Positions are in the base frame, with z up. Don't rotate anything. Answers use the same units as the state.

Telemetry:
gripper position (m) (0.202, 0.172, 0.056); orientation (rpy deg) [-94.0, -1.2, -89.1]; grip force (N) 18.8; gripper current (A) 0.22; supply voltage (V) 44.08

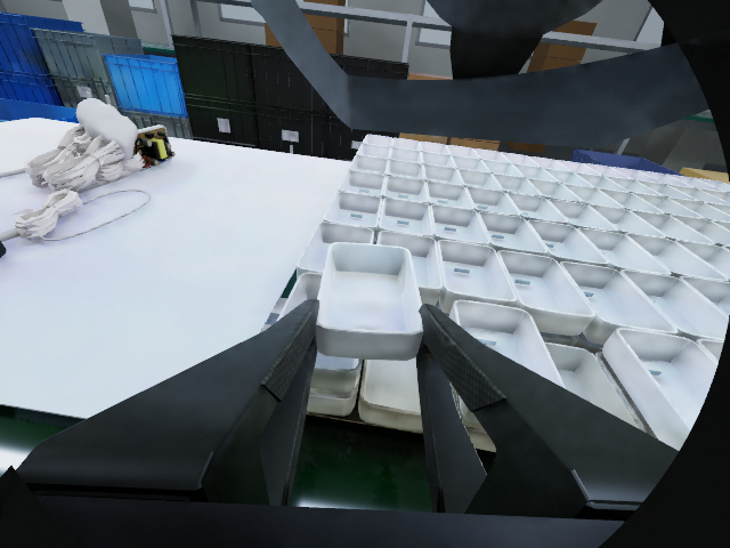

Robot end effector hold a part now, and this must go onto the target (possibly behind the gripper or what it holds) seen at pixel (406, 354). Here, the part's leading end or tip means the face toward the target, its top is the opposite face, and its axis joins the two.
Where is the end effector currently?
(0.202, 0.172, 0.056)

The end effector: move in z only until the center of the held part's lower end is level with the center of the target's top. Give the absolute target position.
(0.202, 0.172, 0.033)

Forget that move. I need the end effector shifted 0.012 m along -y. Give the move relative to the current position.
(0.000, -0.012, 0.000)

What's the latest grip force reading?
18.8 N
